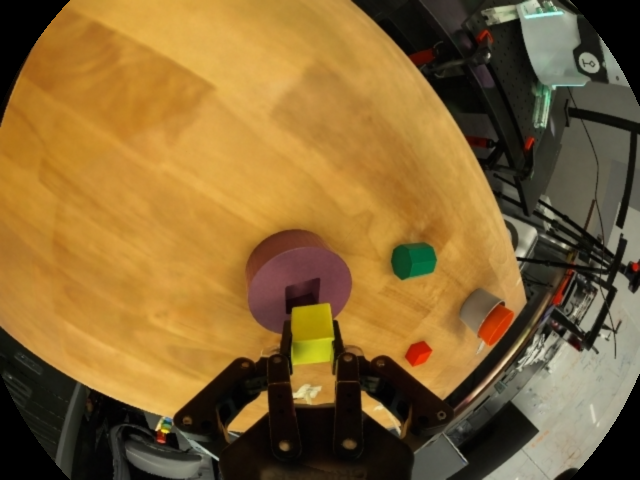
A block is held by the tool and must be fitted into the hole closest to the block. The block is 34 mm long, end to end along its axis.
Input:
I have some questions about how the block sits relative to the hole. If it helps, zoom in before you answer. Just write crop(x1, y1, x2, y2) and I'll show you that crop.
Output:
crop(250, 250, 370, 370)
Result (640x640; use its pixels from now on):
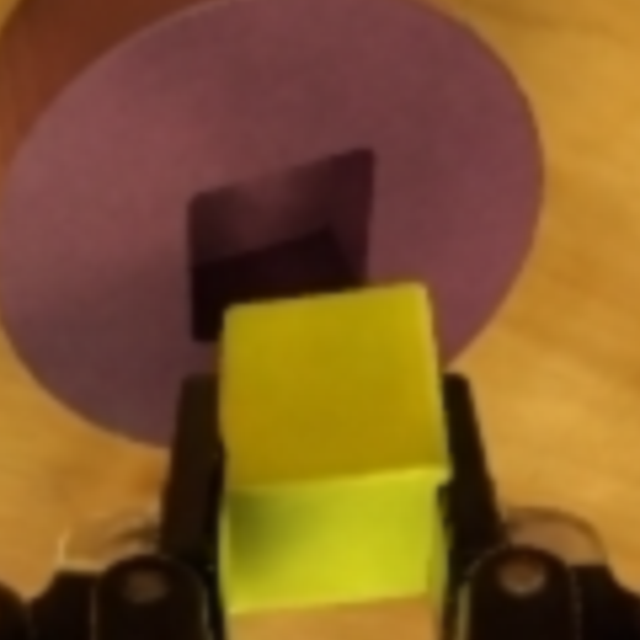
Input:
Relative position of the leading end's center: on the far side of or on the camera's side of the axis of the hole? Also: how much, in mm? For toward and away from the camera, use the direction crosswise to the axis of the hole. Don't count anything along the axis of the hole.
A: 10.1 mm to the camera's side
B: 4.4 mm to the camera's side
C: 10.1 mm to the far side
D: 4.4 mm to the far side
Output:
D
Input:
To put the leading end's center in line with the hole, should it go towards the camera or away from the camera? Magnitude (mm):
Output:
towards, 4.4 mm
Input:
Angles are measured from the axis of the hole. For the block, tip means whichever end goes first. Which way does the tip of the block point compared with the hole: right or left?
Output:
Right
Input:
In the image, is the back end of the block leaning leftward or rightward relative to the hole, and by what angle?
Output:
Leftward, 16°
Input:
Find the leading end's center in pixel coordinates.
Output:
(323, 362)
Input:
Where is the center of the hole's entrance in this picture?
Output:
(281, 249)
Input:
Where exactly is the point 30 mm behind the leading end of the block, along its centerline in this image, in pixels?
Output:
(329, 522)
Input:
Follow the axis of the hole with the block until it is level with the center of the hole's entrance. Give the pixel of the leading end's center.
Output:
(281, 272)
